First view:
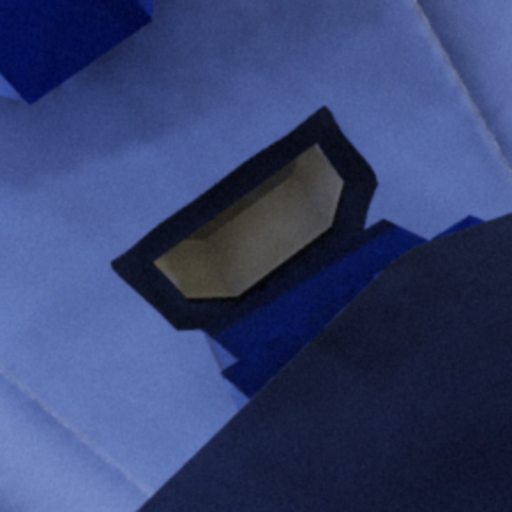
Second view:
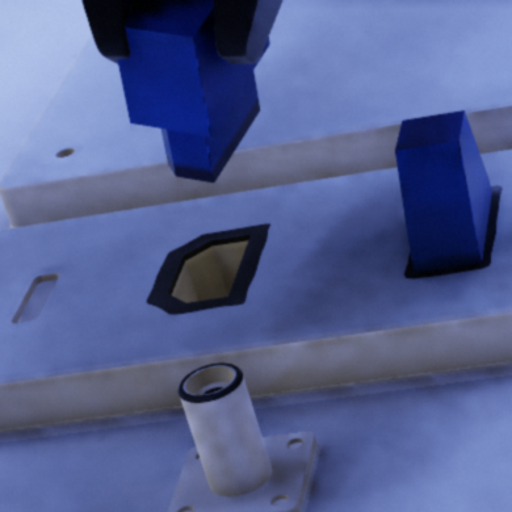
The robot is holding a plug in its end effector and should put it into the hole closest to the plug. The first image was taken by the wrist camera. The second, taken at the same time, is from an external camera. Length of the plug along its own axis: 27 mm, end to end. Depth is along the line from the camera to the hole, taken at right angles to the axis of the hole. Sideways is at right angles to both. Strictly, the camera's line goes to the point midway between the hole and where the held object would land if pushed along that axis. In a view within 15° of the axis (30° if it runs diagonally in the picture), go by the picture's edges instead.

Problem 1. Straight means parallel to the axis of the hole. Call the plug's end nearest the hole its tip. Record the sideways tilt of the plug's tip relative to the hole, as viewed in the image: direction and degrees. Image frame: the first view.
Left, 12°

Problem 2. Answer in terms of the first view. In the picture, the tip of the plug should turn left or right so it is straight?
right

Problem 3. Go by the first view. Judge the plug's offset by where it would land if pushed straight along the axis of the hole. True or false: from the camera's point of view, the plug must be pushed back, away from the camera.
True

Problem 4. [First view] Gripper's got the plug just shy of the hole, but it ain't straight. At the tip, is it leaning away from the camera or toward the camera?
Away
